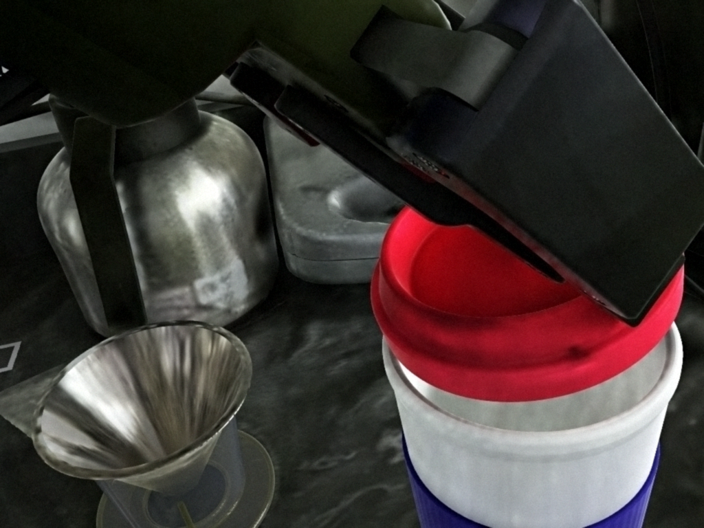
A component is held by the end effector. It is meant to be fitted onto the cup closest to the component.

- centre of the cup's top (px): x=525, y=330
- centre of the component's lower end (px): x=521, y=285
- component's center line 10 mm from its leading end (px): x=516, y=261
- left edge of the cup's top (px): x=383, y=327
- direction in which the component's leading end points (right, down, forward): [0.30, 0.75, 0.59]
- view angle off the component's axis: 48°
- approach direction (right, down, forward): [0.14, 0.82, 0.55]
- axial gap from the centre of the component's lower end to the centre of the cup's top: 12.8 mm
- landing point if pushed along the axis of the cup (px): x=521, y=318
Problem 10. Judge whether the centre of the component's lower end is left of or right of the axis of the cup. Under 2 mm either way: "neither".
neither
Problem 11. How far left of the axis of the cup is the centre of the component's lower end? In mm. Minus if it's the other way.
0.9
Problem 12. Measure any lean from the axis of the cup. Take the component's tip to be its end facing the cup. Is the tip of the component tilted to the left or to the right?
The tip is tilted to the right.
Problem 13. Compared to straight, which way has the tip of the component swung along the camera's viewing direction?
Away from the camera
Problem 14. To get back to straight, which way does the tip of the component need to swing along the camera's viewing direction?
Toward the camera
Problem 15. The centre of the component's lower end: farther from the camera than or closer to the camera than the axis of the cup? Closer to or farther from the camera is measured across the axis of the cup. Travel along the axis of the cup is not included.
farther
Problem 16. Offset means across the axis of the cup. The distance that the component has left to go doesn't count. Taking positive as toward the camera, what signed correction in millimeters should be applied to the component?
+6.0 mm
